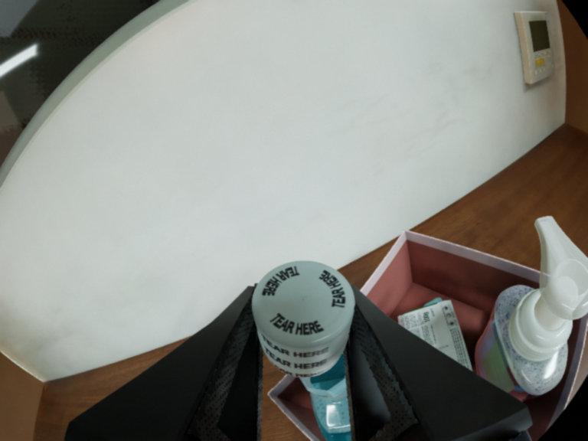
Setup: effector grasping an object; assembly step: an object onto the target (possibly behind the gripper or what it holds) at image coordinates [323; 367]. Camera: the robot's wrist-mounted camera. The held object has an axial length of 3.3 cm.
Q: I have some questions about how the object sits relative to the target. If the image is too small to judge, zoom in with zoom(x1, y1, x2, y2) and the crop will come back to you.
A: zoom(200, 250, 380, 430)
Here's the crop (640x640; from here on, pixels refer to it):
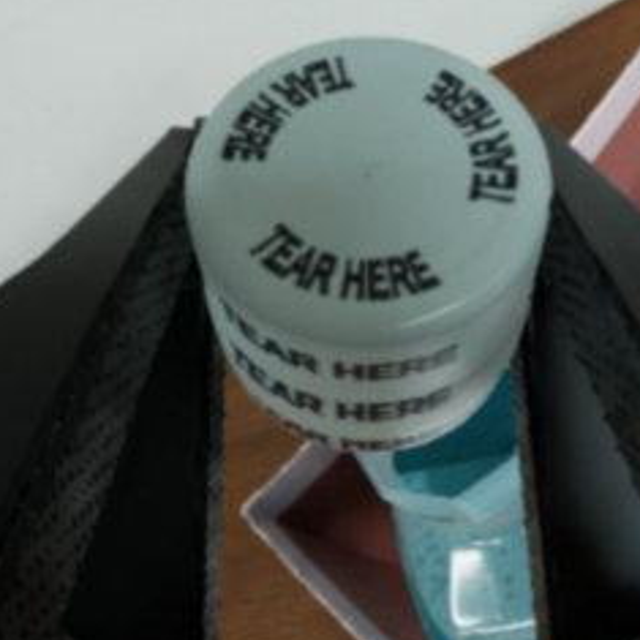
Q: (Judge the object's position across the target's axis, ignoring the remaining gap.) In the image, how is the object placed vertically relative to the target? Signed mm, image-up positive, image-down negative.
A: +4 mm
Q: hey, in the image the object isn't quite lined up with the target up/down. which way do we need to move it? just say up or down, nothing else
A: down
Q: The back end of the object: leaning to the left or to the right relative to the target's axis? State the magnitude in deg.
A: right, 22°
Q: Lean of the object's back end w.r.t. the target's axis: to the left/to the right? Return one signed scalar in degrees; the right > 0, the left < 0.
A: 22
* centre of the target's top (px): (440, 416)
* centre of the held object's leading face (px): (369, 322)
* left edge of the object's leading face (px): (228, 323)
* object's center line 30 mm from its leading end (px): (368, 182)
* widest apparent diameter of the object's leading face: 284 px
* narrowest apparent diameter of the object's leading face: 249 px
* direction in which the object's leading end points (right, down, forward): [0.04, 0.77, 0.63]
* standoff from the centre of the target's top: 25 mm
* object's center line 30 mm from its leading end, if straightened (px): (239, 192)
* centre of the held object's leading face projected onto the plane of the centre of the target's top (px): (440, 388)
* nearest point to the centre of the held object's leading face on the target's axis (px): (368, 355)
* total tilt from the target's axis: 22°
